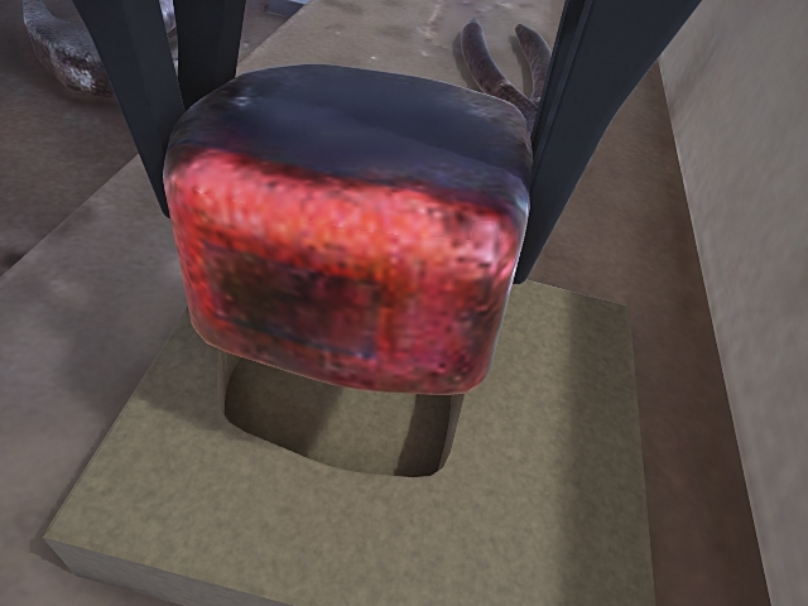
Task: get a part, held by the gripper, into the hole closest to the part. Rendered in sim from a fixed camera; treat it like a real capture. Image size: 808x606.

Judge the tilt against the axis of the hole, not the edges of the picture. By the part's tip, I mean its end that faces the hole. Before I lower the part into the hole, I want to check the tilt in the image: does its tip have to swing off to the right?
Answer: No

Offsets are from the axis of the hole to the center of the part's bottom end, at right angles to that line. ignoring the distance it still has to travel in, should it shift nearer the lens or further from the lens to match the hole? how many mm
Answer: further from the lens, 5.5 mm

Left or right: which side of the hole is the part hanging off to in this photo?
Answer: left

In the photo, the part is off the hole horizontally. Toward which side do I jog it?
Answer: The right side

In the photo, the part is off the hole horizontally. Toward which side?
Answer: The left side

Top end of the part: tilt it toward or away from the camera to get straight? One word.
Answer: toward

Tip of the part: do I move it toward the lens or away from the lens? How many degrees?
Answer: Away from the lens, 9°
